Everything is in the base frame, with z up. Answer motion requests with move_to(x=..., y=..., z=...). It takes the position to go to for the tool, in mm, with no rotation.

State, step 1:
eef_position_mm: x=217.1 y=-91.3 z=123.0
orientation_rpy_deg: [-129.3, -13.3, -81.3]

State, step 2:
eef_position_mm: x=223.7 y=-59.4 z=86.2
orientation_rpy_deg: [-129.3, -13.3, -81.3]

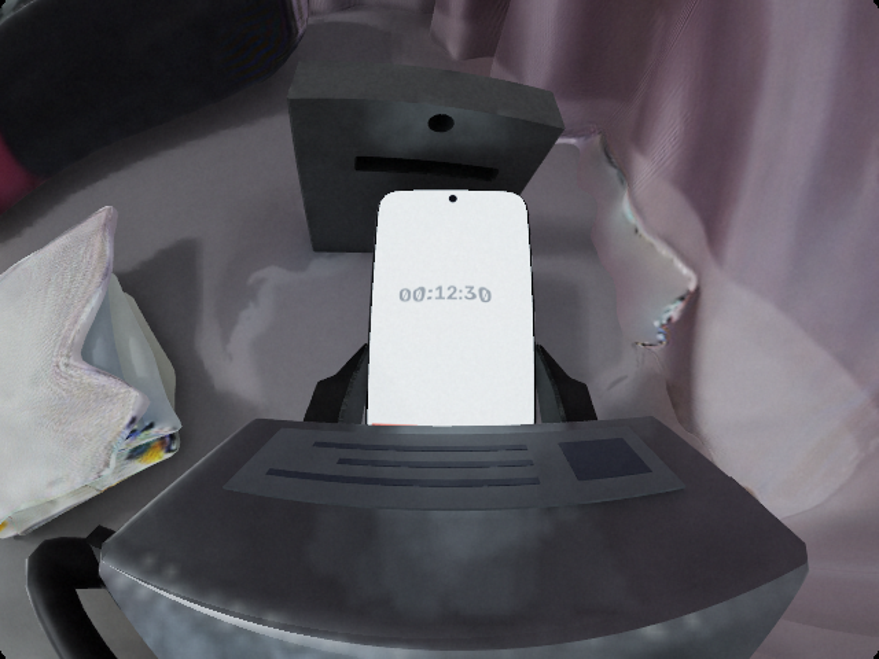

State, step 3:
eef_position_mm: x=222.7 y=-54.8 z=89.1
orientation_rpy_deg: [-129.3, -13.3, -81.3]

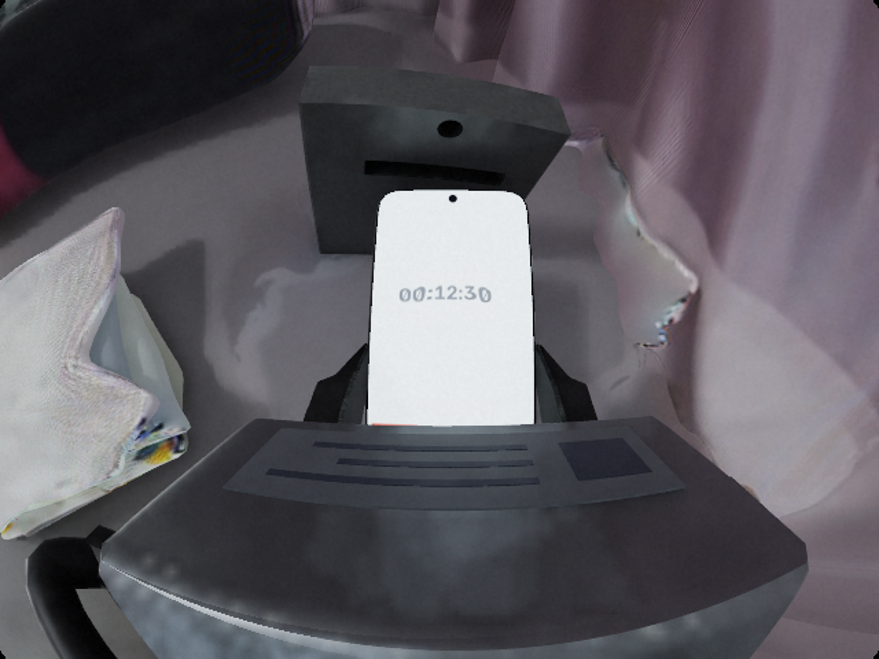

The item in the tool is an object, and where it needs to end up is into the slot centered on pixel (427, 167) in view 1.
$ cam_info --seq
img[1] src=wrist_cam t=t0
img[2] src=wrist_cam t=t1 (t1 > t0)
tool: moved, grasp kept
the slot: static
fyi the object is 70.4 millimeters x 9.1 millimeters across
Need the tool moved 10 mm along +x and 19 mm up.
move_to(x=232.7, y=-54.8, z=108.1)
